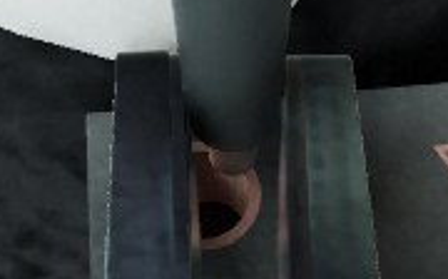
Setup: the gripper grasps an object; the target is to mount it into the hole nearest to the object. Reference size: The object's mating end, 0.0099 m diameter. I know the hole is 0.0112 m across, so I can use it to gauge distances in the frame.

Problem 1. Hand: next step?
Shift the object 4.0 mm left and 4.8 mm closer to the camera. Then guide it straight in.
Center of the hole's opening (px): (203, 194)
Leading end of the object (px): (233, 153)
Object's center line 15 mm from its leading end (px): (232, 102)
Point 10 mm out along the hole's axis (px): (199, 166)
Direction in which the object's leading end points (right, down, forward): [-0.03, 0.38, 0.92]
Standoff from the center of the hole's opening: 0.6 mm
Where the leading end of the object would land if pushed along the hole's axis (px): (233, 155)
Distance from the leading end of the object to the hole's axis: 6.2 mm
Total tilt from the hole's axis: 1°
